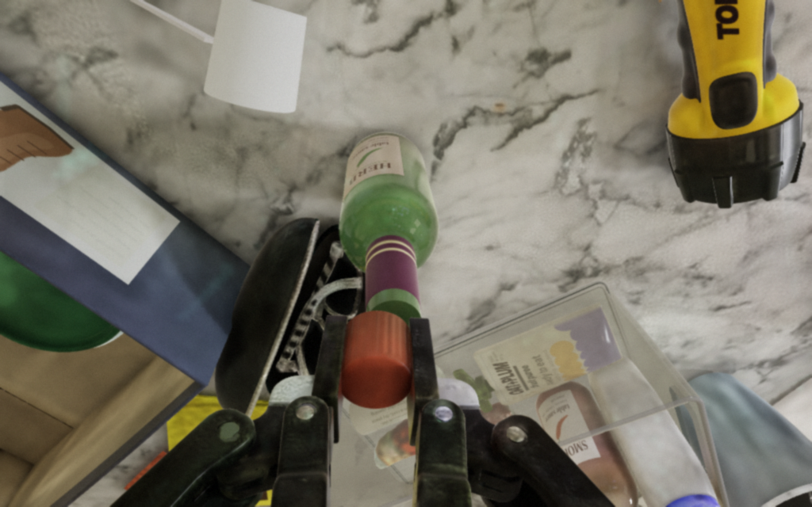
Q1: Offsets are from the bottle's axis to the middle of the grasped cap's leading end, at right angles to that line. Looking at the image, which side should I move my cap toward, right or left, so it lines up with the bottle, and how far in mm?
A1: Right, 6.2 mm
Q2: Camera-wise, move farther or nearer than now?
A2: Farther
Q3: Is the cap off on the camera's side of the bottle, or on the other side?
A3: the camera's side
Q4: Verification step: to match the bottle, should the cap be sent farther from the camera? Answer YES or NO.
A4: YES
